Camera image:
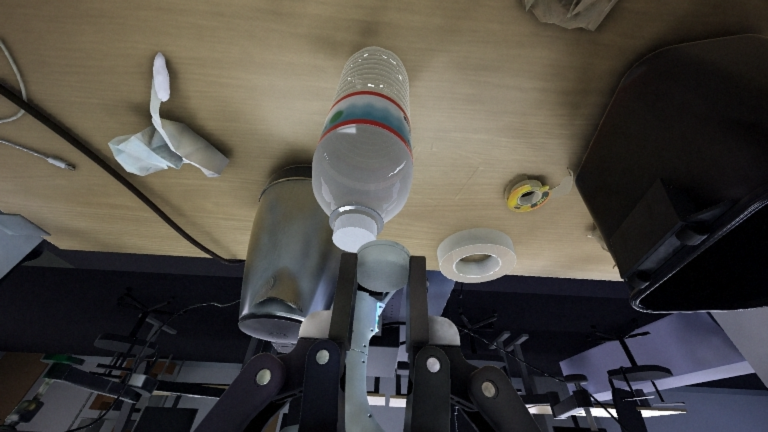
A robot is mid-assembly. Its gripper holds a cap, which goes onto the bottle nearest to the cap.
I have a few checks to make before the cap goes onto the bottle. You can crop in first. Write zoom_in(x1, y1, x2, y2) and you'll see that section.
zoom_in(280, 130, 450, 300)
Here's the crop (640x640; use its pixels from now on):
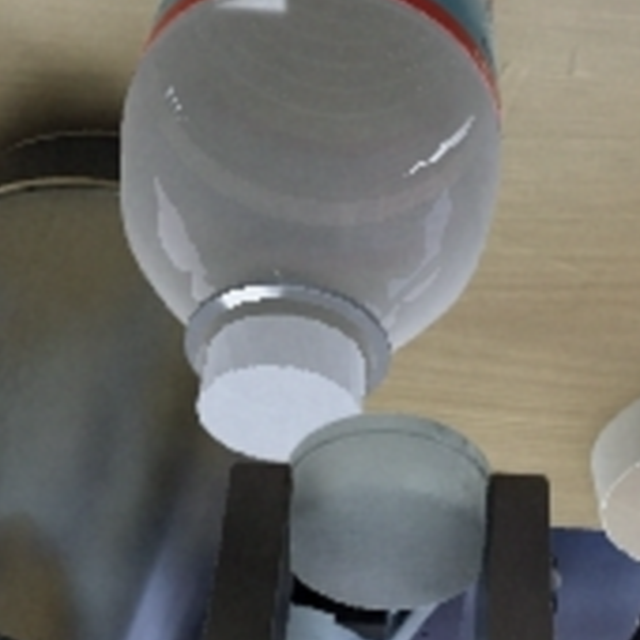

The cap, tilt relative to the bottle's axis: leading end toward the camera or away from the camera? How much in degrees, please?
Away, 8°

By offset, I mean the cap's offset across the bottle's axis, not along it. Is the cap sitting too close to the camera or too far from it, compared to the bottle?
Too far

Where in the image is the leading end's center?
(389, 483)

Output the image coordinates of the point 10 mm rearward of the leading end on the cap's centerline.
(385, 545)

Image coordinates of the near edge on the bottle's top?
(280, 366)

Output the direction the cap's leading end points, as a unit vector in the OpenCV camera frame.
[0.04, -0.66, 0.75]

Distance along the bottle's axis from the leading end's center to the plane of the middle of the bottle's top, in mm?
6.7 mm

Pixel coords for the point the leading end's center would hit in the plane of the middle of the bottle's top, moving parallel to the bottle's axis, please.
(390, 442)
